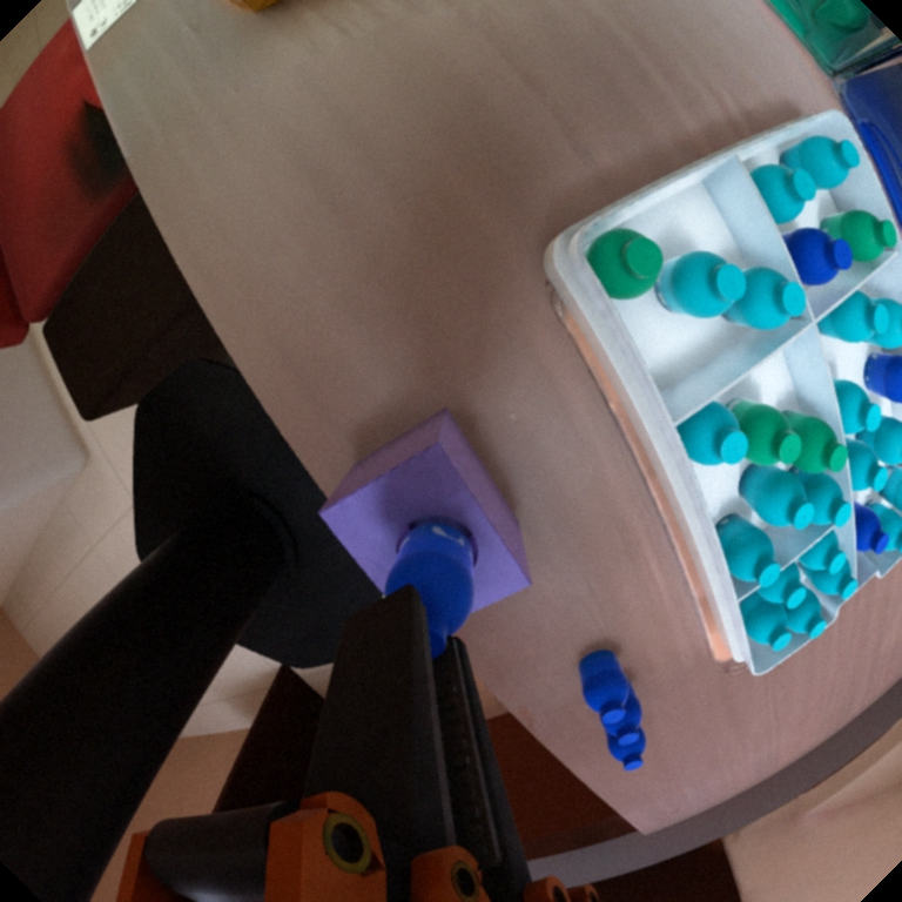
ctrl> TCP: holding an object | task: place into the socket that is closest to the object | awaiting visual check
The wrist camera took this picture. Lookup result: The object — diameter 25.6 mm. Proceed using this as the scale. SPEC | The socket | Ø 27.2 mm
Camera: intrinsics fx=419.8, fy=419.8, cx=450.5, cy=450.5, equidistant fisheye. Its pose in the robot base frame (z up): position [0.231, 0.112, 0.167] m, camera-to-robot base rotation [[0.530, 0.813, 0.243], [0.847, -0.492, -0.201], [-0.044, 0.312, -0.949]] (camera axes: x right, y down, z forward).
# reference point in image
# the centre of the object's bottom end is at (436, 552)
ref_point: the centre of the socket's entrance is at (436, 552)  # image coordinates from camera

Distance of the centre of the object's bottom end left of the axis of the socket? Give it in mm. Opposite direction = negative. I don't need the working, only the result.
0.0

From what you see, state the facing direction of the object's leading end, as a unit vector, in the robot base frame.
[-0.02, 0.05, -1.00]

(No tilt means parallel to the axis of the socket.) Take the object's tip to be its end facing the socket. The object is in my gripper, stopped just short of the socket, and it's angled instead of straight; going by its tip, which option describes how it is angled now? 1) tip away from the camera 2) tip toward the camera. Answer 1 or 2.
2

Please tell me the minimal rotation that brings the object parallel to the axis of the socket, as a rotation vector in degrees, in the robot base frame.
[-3, -1, 0]

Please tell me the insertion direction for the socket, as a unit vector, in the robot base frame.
[0.00, 0.00, -1.00]

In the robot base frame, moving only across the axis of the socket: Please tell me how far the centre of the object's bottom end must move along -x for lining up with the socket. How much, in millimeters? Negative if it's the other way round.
-0.1
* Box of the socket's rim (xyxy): [396, 515, 478, 584]
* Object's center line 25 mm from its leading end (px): (427, 603)
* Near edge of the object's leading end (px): (441, 522)
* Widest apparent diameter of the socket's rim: 82 px
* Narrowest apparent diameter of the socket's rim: 69 px
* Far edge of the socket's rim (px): (432, 584)
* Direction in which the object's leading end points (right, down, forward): [0.07, -0.35, 0.93]
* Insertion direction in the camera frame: [0.04, -0.31, 0.95]

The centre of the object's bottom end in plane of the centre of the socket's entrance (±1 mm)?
Yes
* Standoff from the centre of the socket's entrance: 0.9 mm
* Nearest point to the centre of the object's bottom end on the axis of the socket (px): (436, 553)
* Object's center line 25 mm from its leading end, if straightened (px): (430, 600)
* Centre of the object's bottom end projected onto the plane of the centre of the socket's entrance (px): (437, 551)
